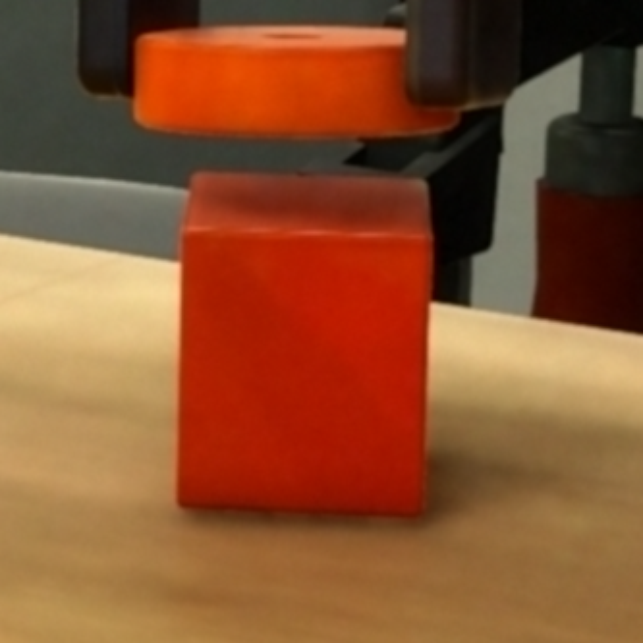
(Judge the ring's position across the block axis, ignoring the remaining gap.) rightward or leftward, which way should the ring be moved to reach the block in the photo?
rightward
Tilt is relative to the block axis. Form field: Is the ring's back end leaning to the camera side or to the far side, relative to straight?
The back end leans 6° to the far side.
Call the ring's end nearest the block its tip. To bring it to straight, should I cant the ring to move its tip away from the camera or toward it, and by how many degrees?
Tip away from the camera, 6°
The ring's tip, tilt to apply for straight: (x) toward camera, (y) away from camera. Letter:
y
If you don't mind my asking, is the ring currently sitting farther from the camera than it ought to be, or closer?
closer
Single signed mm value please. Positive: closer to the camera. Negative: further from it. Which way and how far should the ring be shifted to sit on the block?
-1.8
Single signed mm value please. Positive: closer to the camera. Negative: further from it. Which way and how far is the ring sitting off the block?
1.8
